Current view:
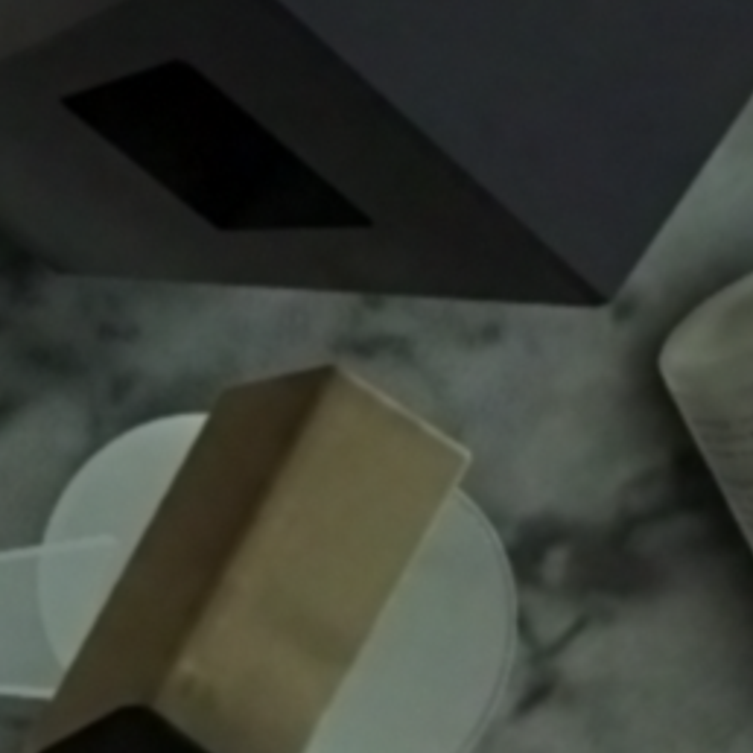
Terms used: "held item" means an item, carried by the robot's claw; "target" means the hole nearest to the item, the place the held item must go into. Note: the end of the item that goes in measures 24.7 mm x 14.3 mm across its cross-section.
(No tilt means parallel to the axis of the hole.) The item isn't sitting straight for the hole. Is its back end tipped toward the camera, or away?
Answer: Toward

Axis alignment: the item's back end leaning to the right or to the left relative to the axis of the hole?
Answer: right

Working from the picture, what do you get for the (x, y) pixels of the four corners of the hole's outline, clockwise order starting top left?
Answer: (56, 99), (182, 57), (379, 226), (218, 230)

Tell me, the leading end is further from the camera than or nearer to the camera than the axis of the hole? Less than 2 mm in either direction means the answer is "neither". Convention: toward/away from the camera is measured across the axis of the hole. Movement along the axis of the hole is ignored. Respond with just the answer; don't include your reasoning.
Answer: further

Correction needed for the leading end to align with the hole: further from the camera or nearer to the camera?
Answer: nearer

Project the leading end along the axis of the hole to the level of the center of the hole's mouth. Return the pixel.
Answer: (390, 342)

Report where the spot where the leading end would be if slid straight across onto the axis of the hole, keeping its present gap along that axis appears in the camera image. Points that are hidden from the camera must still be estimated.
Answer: (149, 243)

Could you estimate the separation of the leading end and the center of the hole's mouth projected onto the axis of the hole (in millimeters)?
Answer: 7.2 mm

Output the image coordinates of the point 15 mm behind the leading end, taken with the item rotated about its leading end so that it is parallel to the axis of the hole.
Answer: (241, 565)

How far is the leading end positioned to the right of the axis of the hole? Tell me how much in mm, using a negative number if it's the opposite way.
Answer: 20.1

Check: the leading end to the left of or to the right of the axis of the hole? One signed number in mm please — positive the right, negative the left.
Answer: 20.1

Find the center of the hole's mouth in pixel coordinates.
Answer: (203, 157)

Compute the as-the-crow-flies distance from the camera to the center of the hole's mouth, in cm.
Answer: 11.3 cm

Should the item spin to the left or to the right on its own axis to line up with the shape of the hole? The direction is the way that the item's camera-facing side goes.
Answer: right

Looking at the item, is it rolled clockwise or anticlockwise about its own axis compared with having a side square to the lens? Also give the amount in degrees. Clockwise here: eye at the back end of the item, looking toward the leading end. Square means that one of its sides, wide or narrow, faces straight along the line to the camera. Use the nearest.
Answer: clockwise, 20°

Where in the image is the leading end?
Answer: (341, 415)

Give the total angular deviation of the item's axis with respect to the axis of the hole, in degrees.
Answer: 6°
